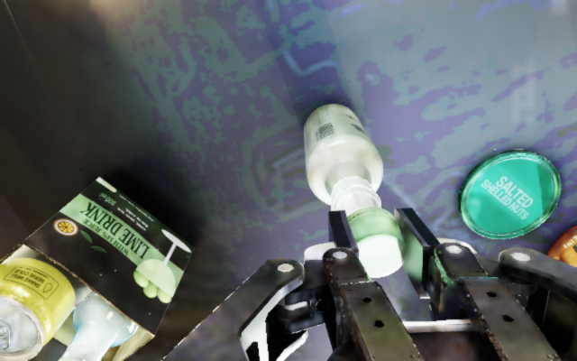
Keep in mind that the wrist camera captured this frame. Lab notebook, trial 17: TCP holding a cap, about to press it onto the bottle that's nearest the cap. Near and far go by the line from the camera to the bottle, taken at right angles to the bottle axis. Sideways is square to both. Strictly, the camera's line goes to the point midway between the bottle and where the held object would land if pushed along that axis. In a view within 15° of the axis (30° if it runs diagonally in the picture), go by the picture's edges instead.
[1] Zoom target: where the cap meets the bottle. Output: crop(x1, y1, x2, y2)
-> crop(300, 170, 400, 270)
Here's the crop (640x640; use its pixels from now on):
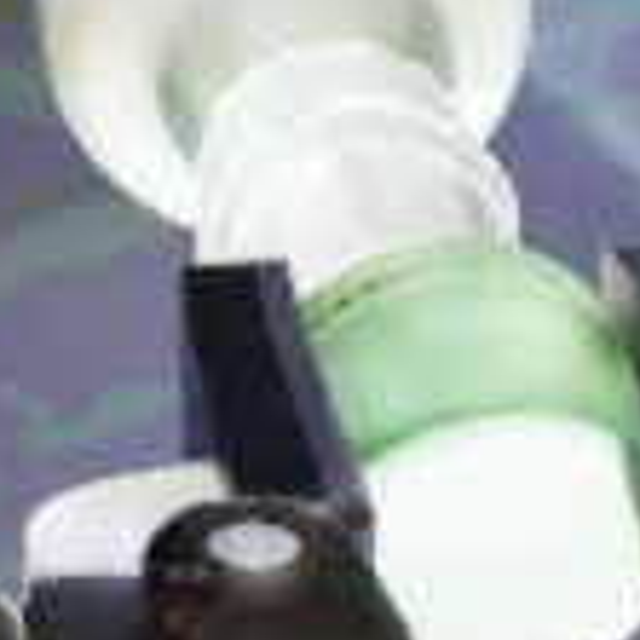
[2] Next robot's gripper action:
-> Tilt the cap's back end 6° closer to the camera, pivoting on its leading end. Move the cap 2.8 mm left. Then push it straight on.
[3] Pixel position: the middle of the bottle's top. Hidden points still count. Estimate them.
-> (393, 361)
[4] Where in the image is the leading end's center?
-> (441, 381)
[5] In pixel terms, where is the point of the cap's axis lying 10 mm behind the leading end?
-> (468, 471)
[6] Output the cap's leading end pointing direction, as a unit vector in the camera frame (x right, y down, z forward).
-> [0.00, -0.50, 0.87]
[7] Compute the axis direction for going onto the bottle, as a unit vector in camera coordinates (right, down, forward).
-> [0.02, -0.40, 0.92]
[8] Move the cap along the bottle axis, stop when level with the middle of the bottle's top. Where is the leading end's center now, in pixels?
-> (431, 353)
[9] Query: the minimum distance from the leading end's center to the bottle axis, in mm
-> 2.8
